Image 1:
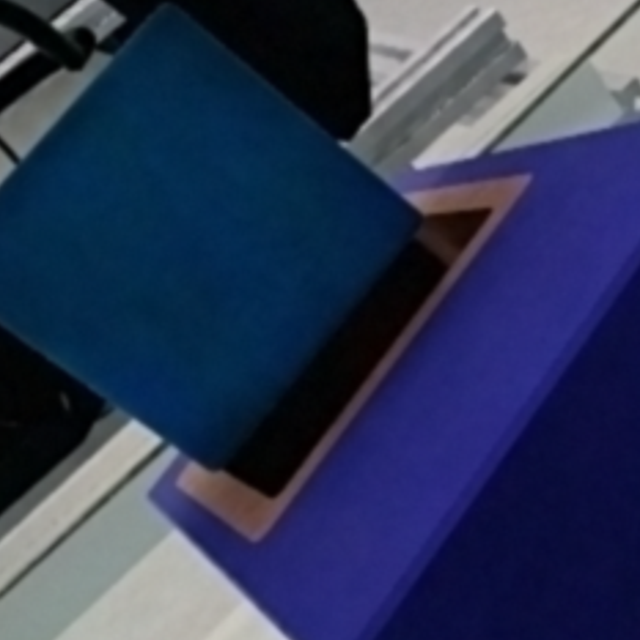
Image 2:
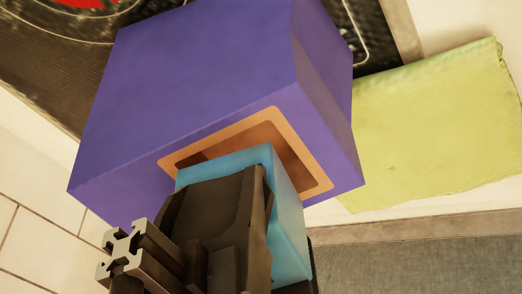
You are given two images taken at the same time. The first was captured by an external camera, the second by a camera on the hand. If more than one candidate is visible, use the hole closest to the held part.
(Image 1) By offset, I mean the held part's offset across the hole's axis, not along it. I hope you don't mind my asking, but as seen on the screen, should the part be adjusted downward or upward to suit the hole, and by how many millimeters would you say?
Upward, 0.9 mm
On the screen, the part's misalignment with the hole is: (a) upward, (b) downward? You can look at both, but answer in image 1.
(b) downward
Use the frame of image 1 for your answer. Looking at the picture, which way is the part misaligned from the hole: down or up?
Down
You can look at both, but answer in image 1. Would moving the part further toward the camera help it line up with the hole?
No
